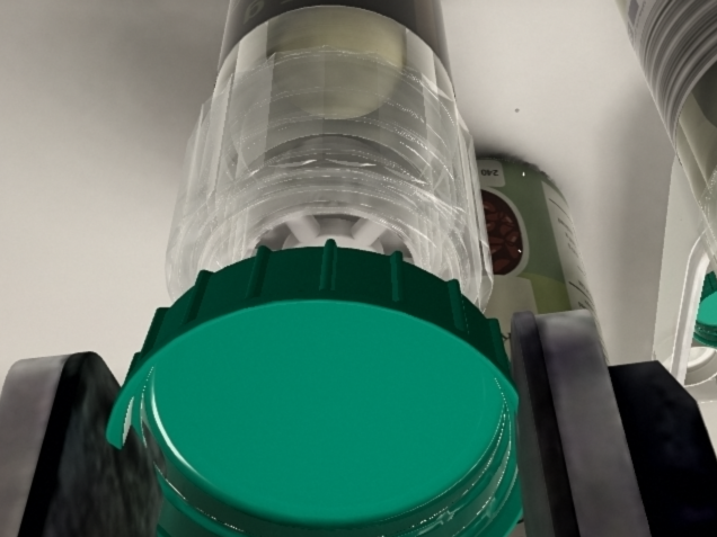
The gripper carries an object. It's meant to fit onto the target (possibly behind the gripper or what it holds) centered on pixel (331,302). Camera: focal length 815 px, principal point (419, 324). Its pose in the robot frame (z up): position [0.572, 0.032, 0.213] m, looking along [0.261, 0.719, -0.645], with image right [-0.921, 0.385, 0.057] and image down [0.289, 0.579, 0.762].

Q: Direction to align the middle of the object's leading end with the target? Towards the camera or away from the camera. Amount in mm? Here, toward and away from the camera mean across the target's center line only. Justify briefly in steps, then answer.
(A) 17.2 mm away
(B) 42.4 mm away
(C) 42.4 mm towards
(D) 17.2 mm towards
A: Leading end at (329, 396), target at (331, 302)
Gap along the axis ≈ 28.6 mm
Pushed straight on, it lands at (333, 212)
Its miss has a component of 89.7 px towards the camera
Scale that way ≈ 5.22 px/mm
Offset = 89.7 / 5.22 = 17.2 mm
So: A
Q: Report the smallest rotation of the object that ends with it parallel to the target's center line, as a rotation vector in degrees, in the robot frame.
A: [-13, 5, 0]
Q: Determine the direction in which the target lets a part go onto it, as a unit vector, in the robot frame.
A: [0.00, 0.00, -1.00]
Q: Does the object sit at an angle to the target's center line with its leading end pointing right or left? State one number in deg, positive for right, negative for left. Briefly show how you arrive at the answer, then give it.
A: Leading end at (329, 396)
10 mm back along its center line: (325, 466)
If it were straight, that would be at (328, 481)
The difference has a component of 3.5 px left
At about 10.51 px/mm, that's 3.5 / 10.51 = 0.3 mm
Its tail end leans asin(0.3 / 10) = 2° that way, so its leading end points right
So: +2
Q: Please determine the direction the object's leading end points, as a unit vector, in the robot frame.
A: [0.08, 0.23, -0.97]
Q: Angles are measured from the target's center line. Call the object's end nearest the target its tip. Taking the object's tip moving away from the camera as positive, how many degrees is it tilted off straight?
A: 14°
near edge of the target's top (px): (333, 202)
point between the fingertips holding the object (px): (319, 395)
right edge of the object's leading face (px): (516, 402)
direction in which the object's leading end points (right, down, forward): [-0.04, -0.58, 0.81]
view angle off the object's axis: 41°
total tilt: 14°
